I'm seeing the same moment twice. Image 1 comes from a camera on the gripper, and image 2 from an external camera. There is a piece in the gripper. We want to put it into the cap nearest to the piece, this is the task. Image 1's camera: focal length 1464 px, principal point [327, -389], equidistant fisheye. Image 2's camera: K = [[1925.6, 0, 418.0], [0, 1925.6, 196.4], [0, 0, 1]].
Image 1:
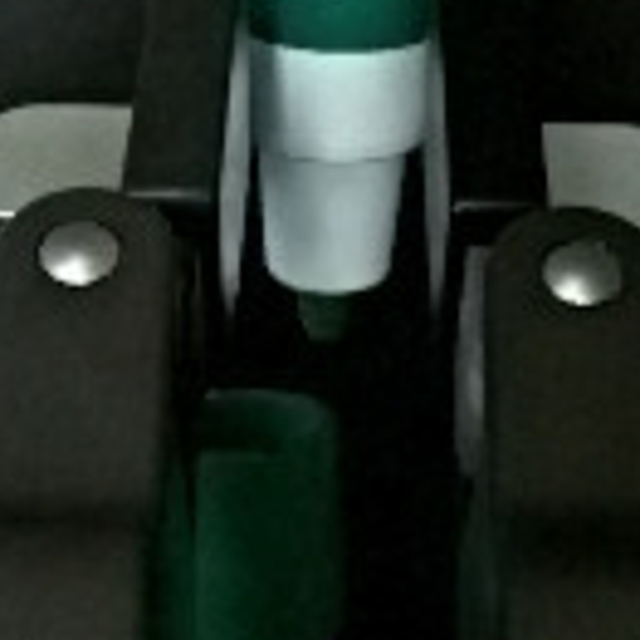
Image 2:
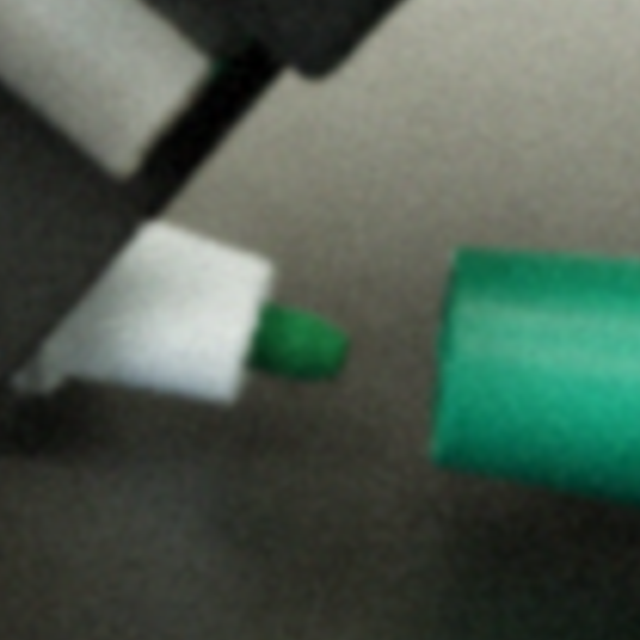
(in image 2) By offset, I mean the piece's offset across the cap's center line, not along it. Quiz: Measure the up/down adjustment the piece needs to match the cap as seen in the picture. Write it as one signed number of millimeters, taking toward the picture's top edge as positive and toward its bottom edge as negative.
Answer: +1 mm
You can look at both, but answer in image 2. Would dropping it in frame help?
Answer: No
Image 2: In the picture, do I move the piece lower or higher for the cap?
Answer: Move it higher in the picture.
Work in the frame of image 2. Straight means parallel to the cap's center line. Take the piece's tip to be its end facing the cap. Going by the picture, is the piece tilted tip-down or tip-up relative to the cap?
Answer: tip-down
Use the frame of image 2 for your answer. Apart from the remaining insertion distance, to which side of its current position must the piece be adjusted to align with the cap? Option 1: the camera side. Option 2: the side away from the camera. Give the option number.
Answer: 1
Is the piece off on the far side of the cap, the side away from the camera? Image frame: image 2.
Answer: Yes
